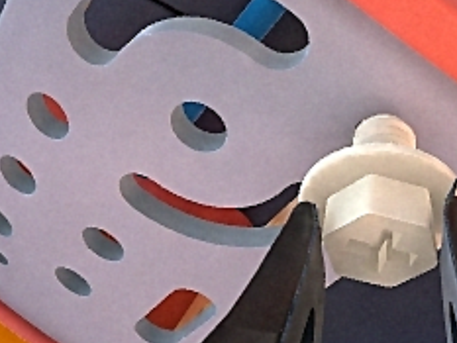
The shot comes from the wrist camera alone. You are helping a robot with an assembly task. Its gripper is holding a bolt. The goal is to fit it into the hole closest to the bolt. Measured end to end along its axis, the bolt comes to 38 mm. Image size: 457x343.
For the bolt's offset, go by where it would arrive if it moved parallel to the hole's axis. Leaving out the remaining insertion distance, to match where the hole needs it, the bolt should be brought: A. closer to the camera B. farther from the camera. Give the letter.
B
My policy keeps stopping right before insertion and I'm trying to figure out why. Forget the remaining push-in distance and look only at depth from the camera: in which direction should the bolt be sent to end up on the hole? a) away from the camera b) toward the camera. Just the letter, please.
a
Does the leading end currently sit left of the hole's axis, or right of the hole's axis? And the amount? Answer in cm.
0.00 cm
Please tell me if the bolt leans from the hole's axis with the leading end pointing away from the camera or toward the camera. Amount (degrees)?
Toward, 3.1 degrees
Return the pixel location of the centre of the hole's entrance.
(382, 141)
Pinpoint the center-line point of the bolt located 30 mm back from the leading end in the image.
(379, 223)
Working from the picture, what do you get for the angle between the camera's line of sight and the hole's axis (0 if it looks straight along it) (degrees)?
34.6 degrees
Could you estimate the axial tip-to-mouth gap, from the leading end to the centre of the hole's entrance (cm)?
0.20 cm
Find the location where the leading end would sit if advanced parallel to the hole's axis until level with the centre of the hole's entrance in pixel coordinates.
(383, 129)
